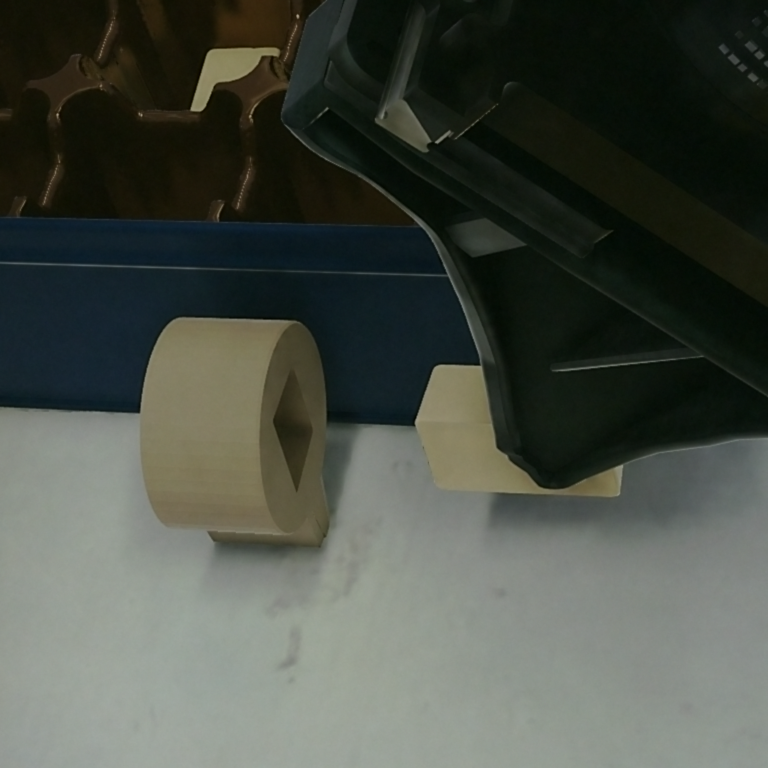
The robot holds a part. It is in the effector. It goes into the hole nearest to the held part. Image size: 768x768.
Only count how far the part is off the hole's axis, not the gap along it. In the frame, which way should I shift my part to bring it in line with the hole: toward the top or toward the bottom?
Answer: bottom
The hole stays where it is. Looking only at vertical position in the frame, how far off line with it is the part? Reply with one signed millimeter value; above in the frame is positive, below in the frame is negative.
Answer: +1 mm
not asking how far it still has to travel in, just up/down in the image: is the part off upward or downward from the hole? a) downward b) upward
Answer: b
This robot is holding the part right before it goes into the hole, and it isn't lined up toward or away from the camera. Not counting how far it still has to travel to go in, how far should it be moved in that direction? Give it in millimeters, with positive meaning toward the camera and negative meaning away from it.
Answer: -10 mm
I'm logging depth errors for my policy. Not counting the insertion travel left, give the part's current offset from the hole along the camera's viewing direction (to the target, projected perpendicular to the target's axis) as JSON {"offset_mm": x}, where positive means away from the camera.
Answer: {"offset_mm": -10}
